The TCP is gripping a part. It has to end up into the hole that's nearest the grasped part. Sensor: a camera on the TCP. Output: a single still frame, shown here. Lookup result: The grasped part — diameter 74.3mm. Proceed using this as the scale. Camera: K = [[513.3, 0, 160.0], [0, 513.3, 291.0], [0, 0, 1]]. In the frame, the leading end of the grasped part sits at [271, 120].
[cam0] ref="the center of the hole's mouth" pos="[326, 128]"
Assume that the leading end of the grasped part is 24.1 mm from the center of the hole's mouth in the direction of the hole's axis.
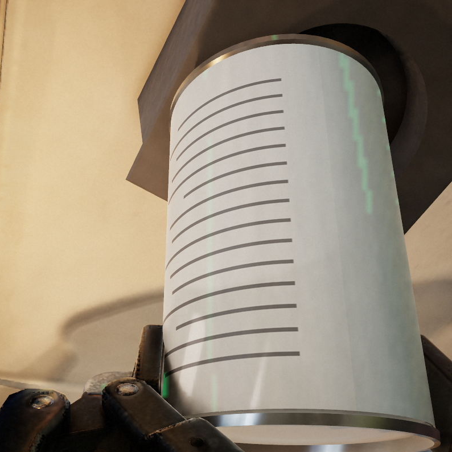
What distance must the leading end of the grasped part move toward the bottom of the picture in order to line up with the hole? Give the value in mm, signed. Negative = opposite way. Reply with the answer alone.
8.0
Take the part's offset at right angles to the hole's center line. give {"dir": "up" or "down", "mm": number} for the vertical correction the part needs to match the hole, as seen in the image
{"dir": "down", "mm": 8.0}
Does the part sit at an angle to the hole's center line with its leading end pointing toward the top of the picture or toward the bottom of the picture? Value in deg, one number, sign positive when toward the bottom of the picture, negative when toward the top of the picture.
-35
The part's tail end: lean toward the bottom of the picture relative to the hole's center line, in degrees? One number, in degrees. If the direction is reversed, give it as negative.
35
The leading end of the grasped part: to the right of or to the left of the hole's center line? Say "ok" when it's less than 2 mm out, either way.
left
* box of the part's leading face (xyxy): [169, 34, 383, 180]
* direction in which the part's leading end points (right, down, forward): [0.04, -0.92, 0.39]
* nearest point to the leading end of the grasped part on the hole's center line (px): [334, 145]
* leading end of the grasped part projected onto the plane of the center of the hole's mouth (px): [269, 105]
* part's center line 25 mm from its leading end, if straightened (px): [274, 140]
